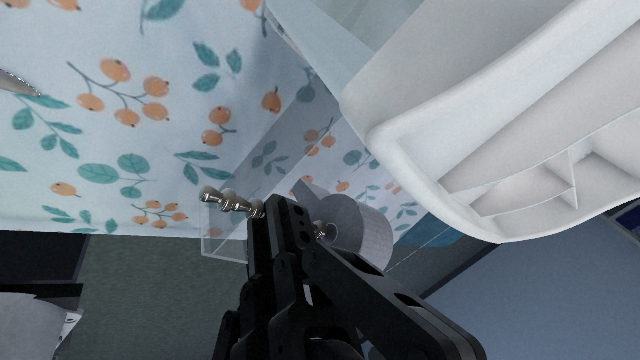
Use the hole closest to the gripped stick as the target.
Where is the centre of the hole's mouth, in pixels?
(329, 233)

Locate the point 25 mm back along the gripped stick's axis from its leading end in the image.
(290, 221)

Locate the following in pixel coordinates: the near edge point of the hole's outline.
(336, 235)

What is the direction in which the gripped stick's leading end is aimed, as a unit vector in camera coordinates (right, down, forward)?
[0.73, 0.35, 0.59]

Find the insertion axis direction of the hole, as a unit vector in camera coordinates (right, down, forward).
[0.68, 0.32, 0.65]

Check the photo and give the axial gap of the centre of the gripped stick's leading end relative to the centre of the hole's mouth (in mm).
3.2 mm

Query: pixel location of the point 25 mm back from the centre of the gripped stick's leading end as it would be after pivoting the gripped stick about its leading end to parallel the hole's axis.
(292, 222)

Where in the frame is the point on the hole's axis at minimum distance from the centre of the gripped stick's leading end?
(325, 232)

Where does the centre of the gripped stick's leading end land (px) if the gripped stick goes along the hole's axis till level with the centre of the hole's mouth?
(324, 231)

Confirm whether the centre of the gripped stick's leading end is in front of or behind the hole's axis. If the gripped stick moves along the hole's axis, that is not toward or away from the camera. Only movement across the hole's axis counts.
behind

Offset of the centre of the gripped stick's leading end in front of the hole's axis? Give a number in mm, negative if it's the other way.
-4.2

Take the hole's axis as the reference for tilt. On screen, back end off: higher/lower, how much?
Higher, 2°

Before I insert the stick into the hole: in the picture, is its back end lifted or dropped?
Lifted

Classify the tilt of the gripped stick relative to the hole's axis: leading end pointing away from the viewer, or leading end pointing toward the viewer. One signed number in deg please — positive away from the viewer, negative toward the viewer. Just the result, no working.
-4

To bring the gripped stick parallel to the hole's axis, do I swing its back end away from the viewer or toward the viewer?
toward
